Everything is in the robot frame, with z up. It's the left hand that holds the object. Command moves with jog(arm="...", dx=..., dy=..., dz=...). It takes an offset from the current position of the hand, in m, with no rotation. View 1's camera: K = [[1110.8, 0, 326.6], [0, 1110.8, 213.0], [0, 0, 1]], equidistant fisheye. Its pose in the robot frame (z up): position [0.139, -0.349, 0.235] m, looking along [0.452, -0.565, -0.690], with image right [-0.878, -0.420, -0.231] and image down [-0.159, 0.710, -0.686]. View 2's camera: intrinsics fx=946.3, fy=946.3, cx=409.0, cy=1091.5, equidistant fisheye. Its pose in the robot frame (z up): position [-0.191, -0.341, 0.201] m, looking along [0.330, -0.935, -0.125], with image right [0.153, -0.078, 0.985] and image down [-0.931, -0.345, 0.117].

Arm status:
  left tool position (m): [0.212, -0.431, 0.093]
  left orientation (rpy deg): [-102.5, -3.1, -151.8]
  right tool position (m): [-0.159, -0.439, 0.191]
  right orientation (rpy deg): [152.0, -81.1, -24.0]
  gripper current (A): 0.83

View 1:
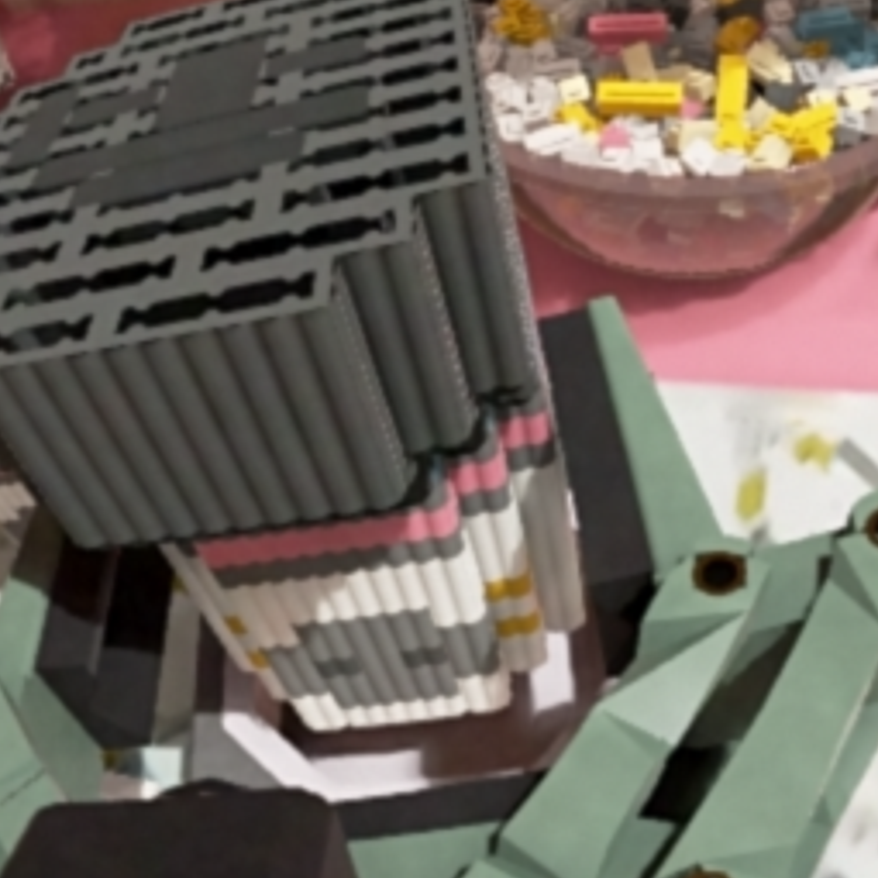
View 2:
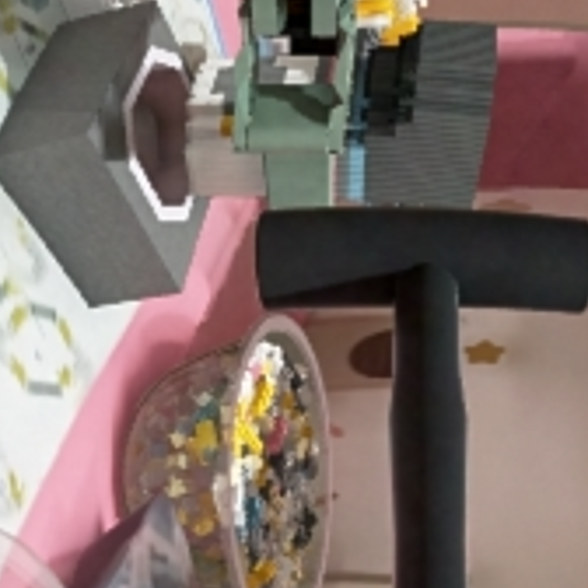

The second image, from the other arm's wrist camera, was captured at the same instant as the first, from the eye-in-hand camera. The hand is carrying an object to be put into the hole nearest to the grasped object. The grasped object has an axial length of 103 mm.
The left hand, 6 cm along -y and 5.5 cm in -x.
jog(arm="left", dx=-0.055, dy=-0.060, dz=0.000)

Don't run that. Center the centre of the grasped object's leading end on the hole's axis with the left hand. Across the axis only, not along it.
jog(arm="left", dx=-0.001, dy=0.001, dz=0.000)
